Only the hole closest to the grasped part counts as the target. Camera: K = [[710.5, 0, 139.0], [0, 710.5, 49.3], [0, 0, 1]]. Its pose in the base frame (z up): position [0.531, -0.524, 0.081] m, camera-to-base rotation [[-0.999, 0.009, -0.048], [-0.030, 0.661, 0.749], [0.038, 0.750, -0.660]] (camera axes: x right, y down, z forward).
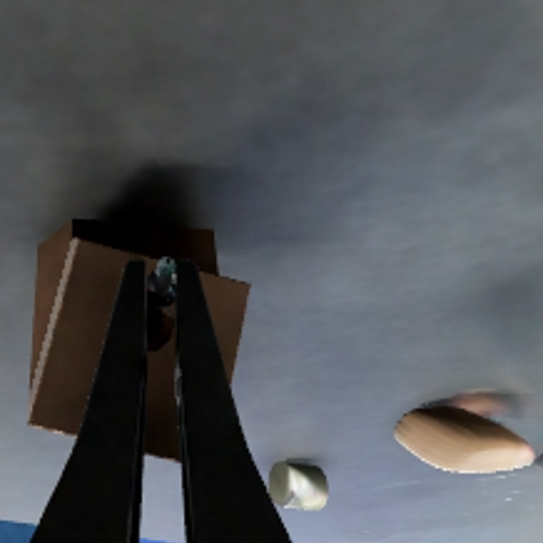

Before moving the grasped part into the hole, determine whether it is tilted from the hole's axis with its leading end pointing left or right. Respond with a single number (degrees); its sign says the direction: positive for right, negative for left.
+7
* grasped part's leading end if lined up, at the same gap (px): (151, 325)
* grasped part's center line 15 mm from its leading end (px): (164, 275)
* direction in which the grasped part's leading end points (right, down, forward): [-0.02, 0.47, 0.88]

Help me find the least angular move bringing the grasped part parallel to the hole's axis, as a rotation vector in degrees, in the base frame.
[-13, -2, -7]

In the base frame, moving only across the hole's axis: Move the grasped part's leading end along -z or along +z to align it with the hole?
+z
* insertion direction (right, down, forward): [-0.14, 0.26, 0.96]
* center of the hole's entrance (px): (145, 322)
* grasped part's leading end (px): (160, 290)

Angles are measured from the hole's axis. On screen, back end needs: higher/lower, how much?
Lower, 13°

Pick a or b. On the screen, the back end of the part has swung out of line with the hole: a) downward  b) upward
b

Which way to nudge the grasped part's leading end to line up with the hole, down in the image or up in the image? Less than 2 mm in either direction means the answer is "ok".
down

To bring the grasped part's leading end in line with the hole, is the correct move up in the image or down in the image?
down
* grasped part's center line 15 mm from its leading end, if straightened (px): (176, 295)
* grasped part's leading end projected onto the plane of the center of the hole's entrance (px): (155, 288)

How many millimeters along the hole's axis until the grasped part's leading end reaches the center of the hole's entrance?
Unclear from nearly end-on: about 0 to 9 mm. A side view would settle it.
